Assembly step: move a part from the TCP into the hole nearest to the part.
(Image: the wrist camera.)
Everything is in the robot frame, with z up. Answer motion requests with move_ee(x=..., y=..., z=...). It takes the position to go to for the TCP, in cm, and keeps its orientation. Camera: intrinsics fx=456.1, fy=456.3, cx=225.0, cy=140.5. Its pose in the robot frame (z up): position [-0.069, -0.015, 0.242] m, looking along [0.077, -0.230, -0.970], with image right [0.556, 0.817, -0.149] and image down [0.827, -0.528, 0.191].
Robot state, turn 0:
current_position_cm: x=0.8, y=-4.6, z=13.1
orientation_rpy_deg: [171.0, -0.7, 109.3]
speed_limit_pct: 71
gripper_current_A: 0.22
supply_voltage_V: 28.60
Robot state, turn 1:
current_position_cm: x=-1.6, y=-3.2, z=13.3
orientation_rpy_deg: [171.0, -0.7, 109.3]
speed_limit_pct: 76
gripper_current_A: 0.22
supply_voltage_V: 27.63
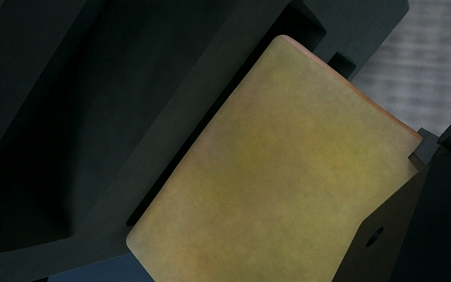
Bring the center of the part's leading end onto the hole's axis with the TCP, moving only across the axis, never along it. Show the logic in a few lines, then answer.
Now at x=-1.6, y=-3.2, z=13.3
Move by x=-0.1, y=0.6, z=-0.3
x: -1.6 - 0.1 = -1.7
y: -3.2 + 0.6 = -2.6
z: 13.3 - 0.3 = 13.0
Answer: move_ee(x=-1.7, y=-2.6, z=13.0)
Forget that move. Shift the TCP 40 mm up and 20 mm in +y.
move_ee(x=-1.6, y=-1.2, z=17.3)
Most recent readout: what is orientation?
[171.0, -0.7, 109.3]
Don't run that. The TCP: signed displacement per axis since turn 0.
x=-2.4, y=1.4, z=0.2
